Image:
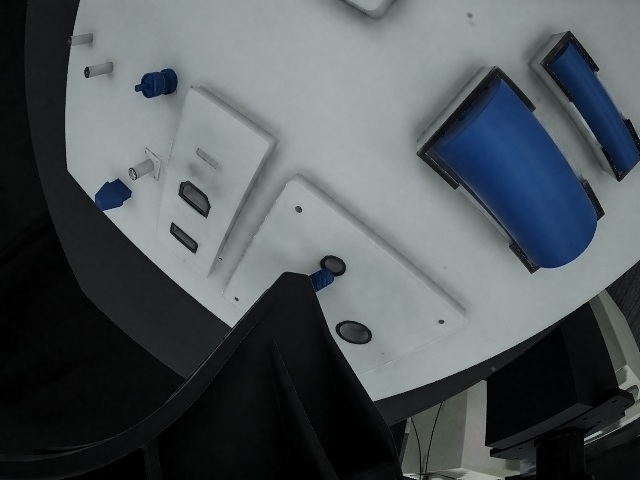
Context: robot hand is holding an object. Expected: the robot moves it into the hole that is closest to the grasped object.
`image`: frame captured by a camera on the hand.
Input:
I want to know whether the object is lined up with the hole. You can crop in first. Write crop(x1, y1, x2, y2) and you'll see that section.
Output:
crop(280, 230, 380, 330)
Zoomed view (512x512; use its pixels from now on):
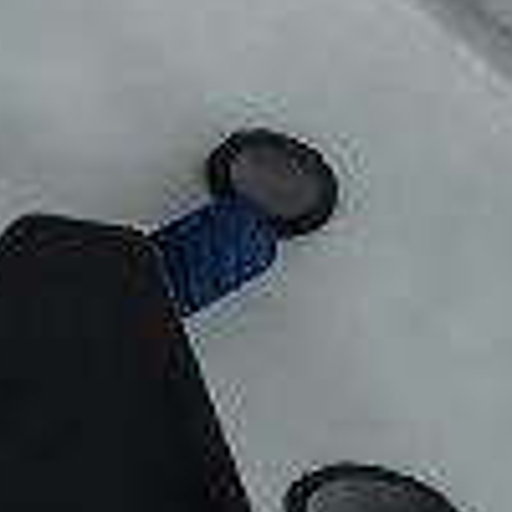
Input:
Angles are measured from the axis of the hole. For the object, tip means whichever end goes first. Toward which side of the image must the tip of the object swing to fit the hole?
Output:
Left
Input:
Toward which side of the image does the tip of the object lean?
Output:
Right
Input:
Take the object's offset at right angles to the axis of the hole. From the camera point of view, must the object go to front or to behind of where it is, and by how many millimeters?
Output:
To front, 4.4 mm
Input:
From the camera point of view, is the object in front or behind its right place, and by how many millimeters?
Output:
Behind, 4.4 mm
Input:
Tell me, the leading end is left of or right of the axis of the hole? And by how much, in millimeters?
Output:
0.4 mm left
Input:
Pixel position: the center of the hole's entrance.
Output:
[271, 185]
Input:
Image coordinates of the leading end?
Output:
[241, 236]
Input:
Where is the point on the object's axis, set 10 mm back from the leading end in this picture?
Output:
[173, 270]
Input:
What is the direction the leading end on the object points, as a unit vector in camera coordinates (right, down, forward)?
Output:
[0.62, -0.20, 0.76]
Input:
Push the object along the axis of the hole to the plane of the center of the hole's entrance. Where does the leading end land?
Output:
[252, 214]
